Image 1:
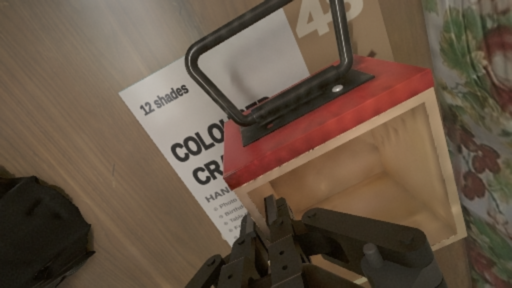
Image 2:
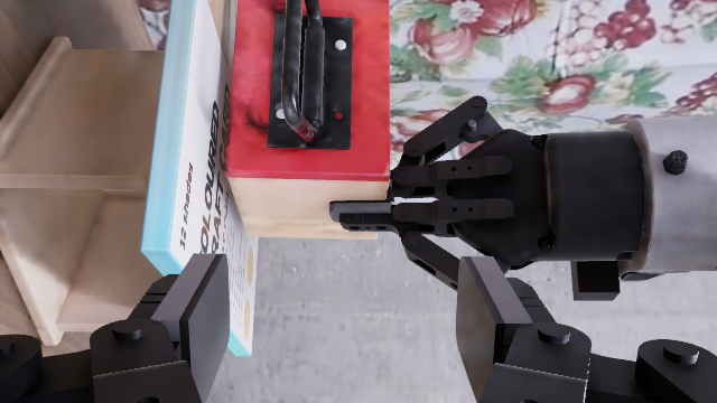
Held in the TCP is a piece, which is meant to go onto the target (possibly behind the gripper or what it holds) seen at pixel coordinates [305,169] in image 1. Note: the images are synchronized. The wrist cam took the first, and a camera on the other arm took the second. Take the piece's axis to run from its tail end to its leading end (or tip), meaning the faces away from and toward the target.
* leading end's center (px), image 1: (313, 147)
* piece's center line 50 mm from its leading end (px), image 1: (334, 175)
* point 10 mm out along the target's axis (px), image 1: (308, 174)
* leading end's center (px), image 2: (243, 124)
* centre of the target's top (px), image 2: (235, 159)
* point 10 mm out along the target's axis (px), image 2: (250, 159)
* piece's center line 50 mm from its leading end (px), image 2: (321, 126)
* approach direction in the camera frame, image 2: [-1.00, -0.01, -0.02]
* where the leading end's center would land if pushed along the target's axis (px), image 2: (232, 124)
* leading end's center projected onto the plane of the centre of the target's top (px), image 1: (311, 144)

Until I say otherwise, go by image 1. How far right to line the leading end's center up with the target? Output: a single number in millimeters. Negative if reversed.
-3.7

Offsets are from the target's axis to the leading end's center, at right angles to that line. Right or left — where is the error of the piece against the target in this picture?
Right

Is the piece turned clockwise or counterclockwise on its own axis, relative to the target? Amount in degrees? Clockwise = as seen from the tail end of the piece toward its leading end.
counterclockwise, 1 deg

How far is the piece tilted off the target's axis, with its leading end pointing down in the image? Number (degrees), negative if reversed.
-1

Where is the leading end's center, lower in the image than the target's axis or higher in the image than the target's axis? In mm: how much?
higher, 25.3 mm

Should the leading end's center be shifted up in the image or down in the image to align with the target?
down
